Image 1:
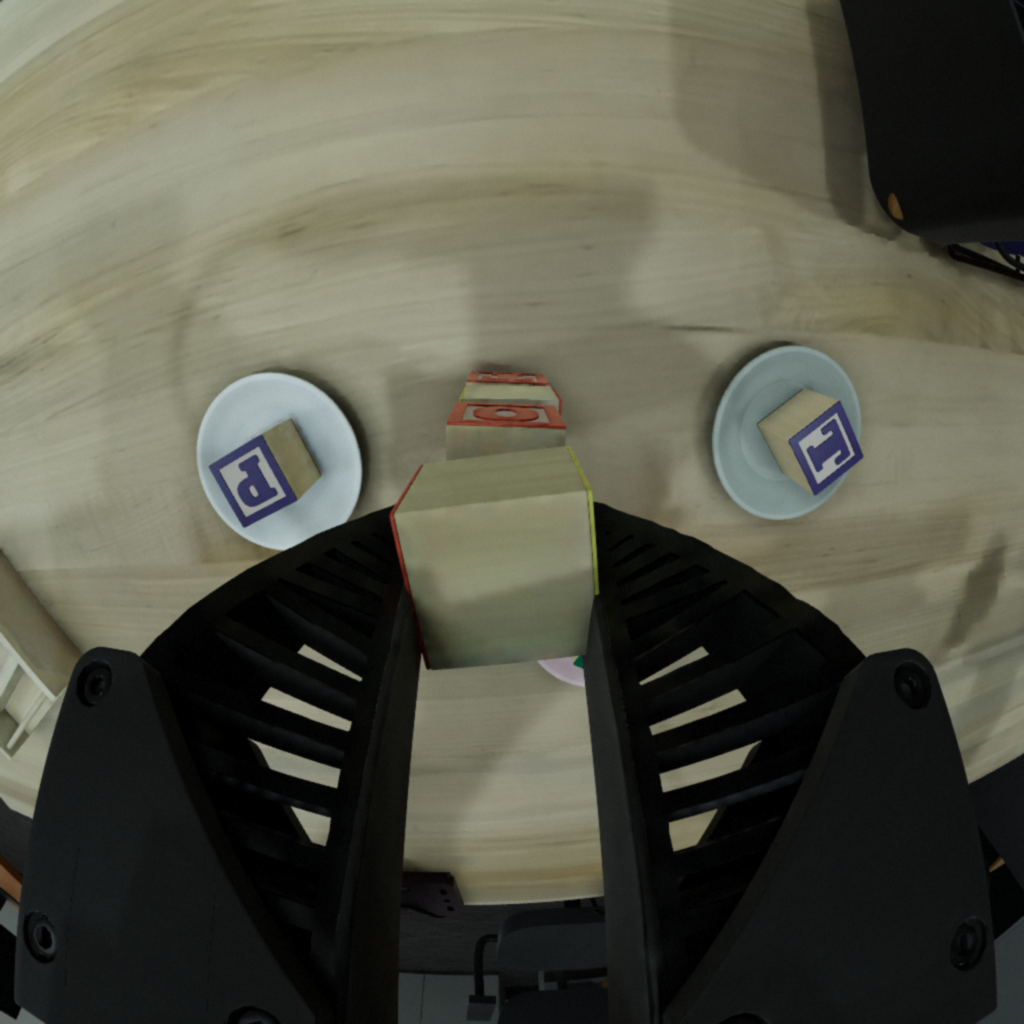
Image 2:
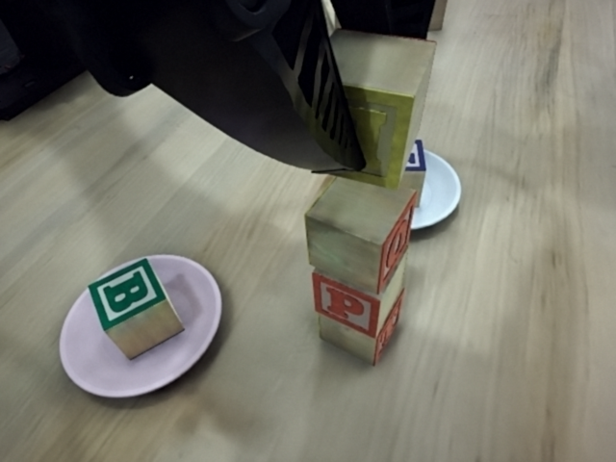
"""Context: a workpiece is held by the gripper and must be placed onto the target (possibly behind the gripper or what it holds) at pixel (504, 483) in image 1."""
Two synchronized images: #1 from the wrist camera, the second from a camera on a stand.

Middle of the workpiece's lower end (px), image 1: (504, 522)
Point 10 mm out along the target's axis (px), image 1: (504, 497)
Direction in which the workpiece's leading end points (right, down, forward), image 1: [0.00, -0.35, 0.94]
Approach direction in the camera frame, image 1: [-0.02, -0.37, 0.93]
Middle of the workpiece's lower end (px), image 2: (362, 148)
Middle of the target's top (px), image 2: (361, 202)
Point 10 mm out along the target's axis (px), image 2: (362, 180)
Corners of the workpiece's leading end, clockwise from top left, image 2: (334, 114), (419, 131), (397, 190), (301, 168)
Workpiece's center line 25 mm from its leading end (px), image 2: (369, 72)
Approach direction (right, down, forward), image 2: [0.06, 0.66, 0.75]
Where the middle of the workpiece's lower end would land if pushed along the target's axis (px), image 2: (360, 201)
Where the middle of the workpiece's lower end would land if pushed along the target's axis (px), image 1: (503, 485)
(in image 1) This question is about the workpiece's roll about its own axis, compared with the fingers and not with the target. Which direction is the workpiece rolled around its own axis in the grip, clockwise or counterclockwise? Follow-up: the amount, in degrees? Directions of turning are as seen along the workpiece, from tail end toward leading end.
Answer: Counterclockwise, 7°
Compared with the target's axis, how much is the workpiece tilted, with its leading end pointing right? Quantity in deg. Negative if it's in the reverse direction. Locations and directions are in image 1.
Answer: 1
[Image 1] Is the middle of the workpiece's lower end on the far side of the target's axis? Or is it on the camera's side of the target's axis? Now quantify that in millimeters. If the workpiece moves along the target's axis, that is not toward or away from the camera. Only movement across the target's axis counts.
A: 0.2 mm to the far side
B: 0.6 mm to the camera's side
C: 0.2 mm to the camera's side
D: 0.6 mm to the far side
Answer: D
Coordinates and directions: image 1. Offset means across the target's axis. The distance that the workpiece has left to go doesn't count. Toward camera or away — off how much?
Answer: 0.6 mm away from the camera.
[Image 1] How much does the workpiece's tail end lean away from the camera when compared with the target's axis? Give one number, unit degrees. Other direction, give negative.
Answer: -2
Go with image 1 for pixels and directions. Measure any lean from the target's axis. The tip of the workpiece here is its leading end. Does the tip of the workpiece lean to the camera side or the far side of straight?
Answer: It leans to the far side, by 2°.
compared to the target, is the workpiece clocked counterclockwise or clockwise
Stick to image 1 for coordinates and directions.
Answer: counterclockwise
